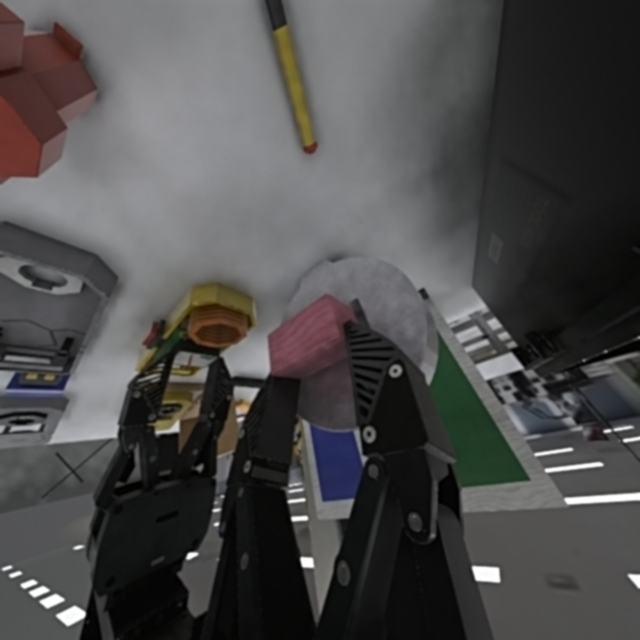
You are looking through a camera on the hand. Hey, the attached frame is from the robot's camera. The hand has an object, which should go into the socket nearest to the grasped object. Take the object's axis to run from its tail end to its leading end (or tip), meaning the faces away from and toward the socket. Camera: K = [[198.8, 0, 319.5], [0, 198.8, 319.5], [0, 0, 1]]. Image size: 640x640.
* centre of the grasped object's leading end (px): (326, 345)
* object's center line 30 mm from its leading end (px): (300, 336)
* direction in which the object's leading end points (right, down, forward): [0.63, 0.29, 0.72]
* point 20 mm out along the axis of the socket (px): (316, 327)
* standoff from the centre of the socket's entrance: 3.3 mm
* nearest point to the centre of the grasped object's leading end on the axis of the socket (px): (329, 333)
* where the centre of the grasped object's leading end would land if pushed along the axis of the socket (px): (329, 346)
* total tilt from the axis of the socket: 1°
